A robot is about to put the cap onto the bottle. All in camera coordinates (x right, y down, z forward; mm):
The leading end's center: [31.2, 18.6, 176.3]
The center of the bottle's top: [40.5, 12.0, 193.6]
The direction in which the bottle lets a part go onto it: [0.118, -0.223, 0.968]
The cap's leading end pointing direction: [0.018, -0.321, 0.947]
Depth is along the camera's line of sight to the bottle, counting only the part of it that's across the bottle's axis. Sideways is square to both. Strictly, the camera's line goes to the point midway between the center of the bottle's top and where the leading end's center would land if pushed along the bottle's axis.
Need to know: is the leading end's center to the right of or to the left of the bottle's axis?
Left

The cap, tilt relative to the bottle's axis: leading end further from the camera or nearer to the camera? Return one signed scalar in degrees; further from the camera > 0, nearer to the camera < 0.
-7.1

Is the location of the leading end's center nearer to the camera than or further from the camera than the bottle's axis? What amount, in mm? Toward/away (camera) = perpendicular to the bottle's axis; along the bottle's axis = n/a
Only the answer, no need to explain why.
Further, 0.7 mm

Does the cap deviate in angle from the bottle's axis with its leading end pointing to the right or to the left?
Left
